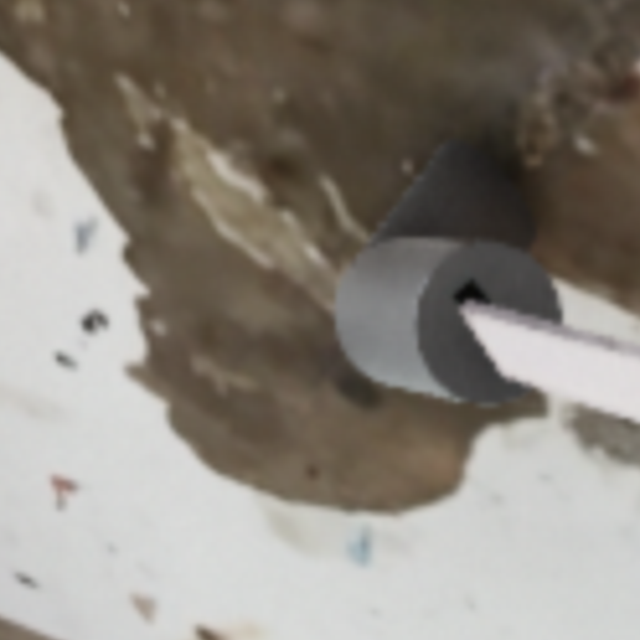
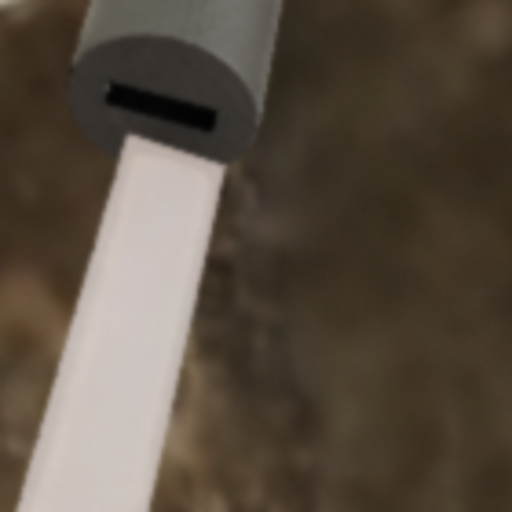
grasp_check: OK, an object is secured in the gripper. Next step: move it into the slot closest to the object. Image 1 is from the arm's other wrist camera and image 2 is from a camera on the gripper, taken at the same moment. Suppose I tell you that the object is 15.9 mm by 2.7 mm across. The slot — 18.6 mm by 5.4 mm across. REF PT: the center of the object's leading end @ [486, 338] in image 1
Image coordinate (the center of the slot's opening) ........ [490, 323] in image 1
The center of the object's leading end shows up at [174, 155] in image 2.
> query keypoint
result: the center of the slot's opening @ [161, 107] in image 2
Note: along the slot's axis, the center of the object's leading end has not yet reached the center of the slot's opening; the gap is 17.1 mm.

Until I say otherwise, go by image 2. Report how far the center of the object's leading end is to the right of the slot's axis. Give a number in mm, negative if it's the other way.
3.9

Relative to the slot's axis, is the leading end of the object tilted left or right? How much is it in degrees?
right, 1°

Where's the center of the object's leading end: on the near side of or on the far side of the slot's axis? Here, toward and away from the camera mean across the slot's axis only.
near side

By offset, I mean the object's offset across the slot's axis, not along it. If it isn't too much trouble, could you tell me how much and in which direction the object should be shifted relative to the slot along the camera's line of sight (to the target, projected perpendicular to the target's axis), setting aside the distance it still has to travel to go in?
7.4 mm away from the camera

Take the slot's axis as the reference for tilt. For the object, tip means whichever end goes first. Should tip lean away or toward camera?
toward

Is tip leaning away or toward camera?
away
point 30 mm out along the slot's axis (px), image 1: [554, 331]
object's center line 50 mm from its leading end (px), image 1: [595, 371]
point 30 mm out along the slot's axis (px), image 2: [128, 241]
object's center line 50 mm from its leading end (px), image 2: [111, 399]
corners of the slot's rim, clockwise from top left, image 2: [109, 81], [218, 110], [212, 133], [104, 103]
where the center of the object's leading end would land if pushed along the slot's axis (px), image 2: [191, 82]
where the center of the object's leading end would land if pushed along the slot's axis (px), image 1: [452, 333]
